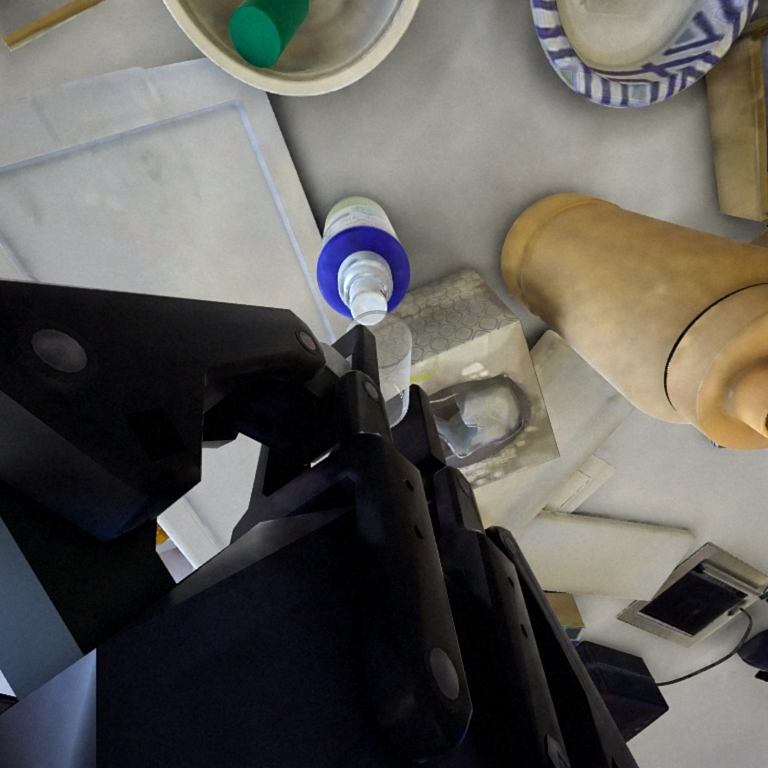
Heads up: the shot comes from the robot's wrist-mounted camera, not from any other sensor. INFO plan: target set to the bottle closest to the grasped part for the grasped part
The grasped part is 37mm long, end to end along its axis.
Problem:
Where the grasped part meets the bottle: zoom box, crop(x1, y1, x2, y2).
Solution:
crop(260, 250, 440, 430)
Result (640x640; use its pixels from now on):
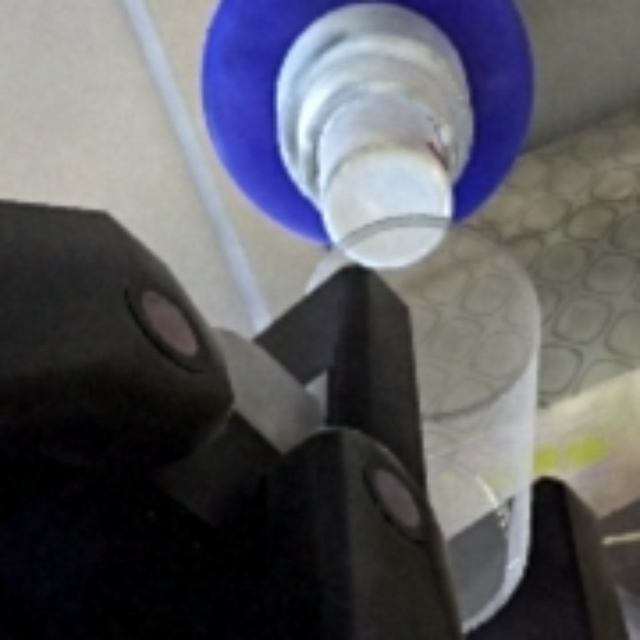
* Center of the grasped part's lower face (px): (421, 321)
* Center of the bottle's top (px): (388, 208)
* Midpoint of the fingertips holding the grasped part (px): (399, 448)
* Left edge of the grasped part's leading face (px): (305, 333)
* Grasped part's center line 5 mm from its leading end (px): (418, 347)
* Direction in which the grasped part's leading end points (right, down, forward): [0.05, -0.57, 0.82]
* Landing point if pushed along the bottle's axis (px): (395, 177)
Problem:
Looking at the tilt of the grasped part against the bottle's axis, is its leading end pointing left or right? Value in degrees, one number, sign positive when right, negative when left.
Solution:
8
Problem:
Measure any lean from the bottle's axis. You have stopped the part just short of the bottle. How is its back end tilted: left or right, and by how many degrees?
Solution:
Left, 8°
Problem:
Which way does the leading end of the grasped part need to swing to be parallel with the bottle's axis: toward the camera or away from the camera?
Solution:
Away
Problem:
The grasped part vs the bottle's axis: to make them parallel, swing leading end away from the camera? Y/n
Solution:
Yes
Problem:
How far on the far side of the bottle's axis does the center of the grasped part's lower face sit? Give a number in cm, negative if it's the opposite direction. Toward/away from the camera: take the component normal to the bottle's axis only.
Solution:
-0.37
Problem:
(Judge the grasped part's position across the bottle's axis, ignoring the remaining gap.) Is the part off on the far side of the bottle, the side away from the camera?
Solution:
No
